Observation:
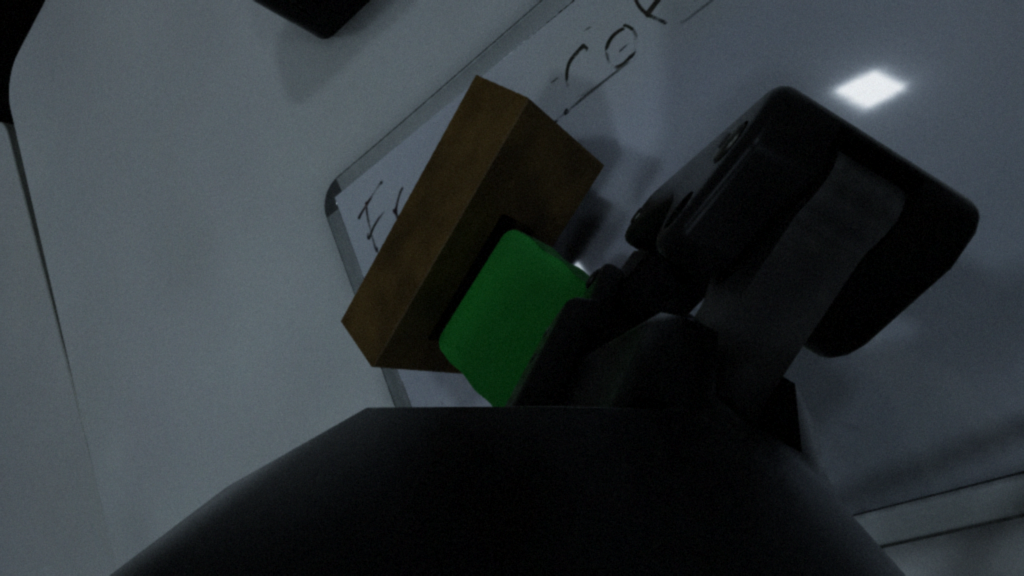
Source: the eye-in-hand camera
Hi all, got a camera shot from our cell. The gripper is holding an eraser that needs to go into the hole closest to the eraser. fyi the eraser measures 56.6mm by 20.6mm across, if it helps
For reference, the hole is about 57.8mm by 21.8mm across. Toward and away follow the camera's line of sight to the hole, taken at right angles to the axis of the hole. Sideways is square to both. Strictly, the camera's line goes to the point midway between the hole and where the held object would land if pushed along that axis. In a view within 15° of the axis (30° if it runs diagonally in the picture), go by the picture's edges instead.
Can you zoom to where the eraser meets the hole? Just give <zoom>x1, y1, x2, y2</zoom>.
<zoom>350, 160, 590, 400</zoom>
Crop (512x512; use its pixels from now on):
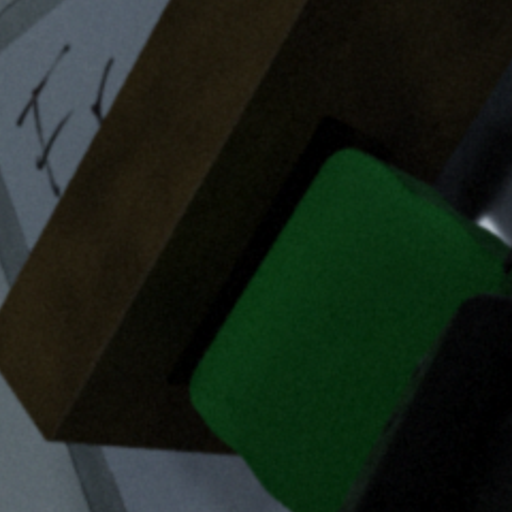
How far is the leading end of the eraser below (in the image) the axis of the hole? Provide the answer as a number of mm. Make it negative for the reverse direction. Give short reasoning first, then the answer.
Leading end at (290, 276), hole at (282, 264)
Gap along the axis ≈ 3.2 mm
Pushed straight in, it lands at (280, 267)
Its miss has a component of 3.2 px down in the image
Scale that way ≈ 5.34 px/mm
Offset = 3.2 / 5.34 = 0.6 mm
So: 0.6
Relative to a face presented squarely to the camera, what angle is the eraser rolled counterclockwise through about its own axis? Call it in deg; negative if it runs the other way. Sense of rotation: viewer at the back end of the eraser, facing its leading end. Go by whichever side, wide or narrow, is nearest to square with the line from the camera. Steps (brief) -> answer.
Across its leading end, its midline runs from (220, 386) to (364, 160)
Square to the camera, that would run from (196, 378) to (383, 176)
So it's rolled about 17° counterclockwise
So: 17
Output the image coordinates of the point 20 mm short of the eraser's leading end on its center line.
(359, 339)
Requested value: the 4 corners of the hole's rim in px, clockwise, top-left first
(326, 113), (397, 150), (245, 393), (165, 381)
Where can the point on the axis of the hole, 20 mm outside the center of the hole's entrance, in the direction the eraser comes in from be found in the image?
(346, 323)
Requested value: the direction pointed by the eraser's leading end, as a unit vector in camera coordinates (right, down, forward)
[-0.63, -0.55, 0.55]
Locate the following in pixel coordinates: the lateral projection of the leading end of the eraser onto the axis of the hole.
(292, 273)
